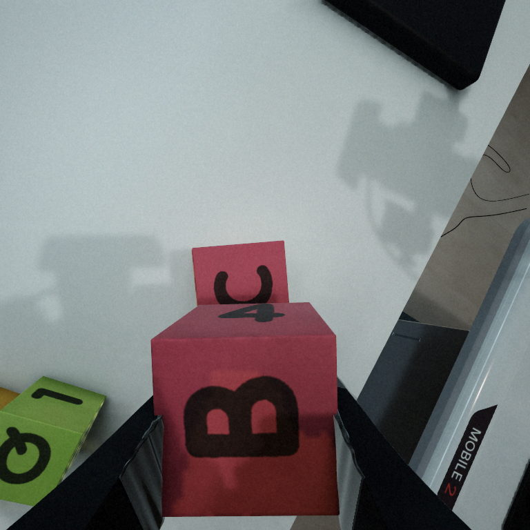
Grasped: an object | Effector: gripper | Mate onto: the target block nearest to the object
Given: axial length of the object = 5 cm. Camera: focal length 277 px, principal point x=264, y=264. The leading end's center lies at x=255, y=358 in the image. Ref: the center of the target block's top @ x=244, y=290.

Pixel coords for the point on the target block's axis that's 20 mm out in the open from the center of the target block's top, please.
x=251, y=295
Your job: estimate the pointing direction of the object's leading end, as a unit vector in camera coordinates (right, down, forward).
[0.02, -0.04, 1.00]
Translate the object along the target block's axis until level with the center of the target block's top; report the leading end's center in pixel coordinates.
x=245, y=340
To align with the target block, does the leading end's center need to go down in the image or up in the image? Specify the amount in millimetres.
27.5 mm up
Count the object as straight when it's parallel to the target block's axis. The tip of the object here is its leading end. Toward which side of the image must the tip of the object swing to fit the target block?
Left
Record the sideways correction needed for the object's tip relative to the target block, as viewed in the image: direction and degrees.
Left, 15.2°
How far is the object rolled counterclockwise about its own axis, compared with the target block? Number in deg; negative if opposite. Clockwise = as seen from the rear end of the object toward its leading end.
-3.5
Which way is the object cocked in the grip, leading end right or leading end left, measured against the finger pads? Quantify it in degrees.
0.1° left
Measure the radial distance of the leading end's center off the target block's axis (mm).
27.6
